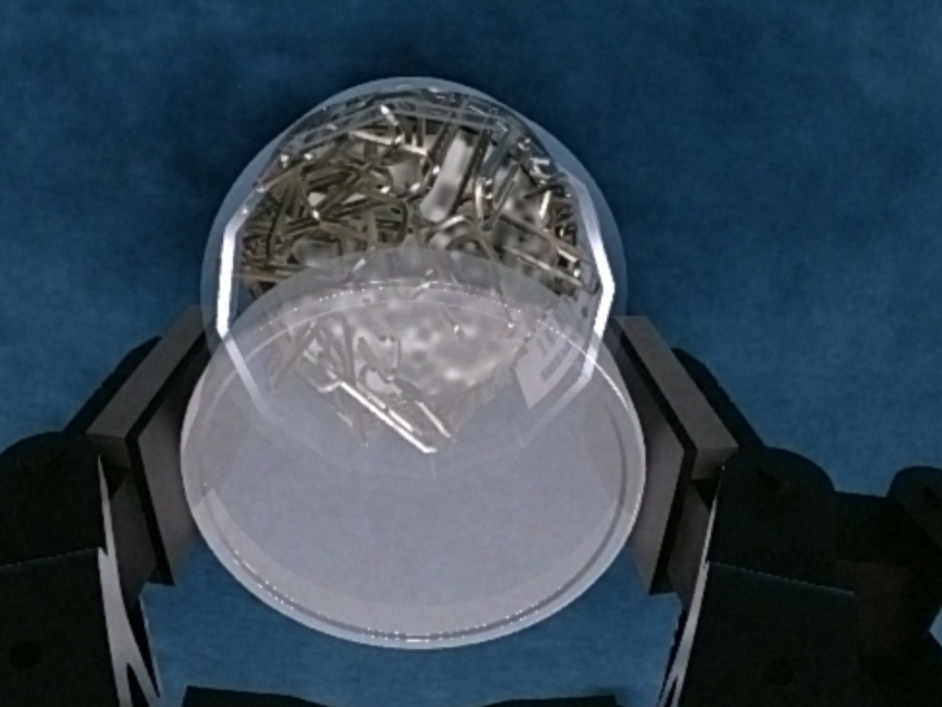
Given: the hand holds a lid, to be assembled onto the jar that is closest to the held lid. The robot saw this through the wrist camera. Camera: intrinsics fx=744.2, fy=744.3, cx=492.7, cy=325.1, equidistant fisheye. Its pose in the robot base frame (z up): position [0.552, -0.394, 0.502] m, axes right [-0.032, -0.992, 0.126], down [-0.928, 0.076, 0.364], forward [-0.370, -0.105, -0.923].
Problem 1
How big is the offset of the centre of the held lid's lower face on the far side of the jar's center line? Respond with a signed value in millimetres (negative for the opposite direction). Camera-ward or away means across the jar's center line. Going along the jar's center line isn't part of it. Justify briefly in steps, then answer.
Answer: Leading end at (413, 456), jar at (415, 307)
Gap along the axis ≈ 4.4 mm
Pushed straight on, it lands at (412, 439)
Its miss has a component of 131.9 px away from the camera
Scale that way ≈ 6.99 px/mm
Offset = 131.9 / 6.99 = 18.9 mm
Final answer: 18.9

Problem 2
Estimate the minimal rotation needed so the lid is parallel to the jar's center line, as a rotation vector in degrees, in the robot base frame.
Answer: [4, 4, 0]

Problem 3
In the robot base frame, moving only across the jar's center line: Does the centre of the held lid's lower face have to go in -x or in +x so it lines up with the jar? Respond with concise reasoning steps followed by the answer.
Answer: Move right ≈ 1.6 mm, along [-0.02, -1.00, 0.00]
Move away from the camera ≈ -18.9 mm, along [-1.00, 0.02, 0.00]
x: 1.6 × -0.02 + -18.9 × -1.0 = 18.9 mm
Final answer: +x

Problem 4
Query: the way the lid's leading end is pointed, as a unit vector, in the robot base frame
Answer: [0.07, -0.07, -0.99]

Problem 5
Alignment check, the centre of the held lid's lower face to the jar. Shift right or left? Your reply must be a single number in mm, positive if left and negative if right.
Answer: -1.6

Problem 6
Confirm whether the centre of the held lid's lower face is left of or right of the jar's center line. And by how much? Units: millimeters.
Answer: Left, 1.6 mm

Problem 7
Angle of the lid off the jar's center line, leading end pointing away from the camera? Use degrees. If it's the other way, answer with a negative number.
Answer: -4

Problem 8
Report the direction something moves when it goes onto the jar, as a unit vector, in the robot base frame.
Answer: [0.00, 0.00, -1.00]

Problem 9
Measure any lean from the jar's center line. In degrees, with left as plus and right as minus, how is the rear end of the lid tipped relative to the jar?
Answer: +4°

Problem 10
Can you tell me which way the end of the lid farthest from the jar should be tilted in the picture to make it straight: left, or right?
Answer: Right

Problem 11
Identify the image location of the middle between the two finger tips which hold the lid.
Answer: (416, 373)

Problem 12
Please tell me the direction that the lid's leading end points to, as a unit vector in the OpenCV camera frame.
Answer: [-0.06, -0.43, 0.90]

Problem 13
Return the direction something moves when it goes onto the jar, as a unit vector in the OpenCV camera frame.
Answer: [-0.13, -0.36, 0.92]

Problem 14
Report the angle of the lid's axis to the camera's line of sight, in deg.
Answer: 36°

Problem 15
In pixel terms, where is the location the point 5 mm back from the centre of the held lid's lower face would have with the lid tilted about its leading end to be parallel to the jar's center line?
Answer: (414, 477)
